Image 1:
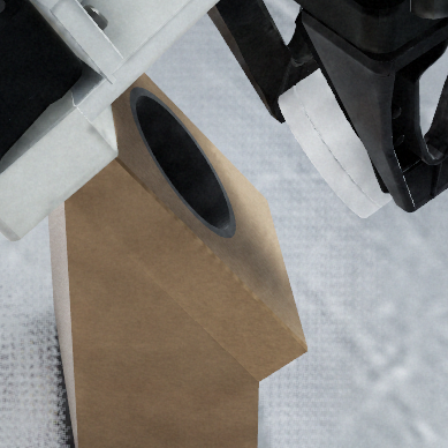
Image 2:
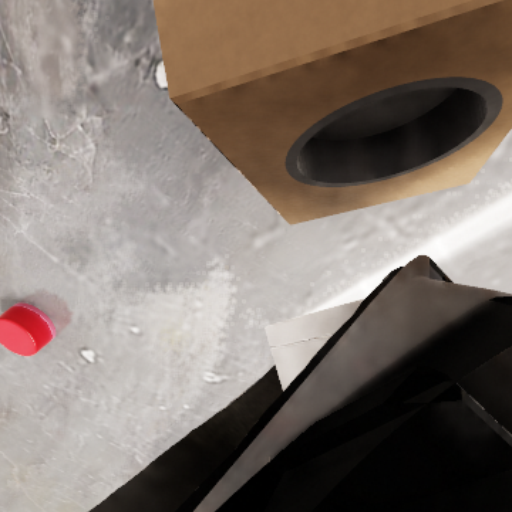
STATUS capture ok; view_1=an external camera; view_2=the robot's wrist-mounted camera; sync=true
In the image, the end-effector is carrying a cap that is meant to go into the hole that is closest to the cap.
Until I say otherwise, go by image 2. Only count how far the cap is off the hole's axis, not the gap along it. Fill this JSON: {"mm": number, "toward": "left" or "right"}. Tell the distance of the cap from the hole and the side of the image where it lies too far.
{"mm": 15, "toward": "left"}

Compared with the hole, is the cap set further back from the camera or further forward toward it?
Further back

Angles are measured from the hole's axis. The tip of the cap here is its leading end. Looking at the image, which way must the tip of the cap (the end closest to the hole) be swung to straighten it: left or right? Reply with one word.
right
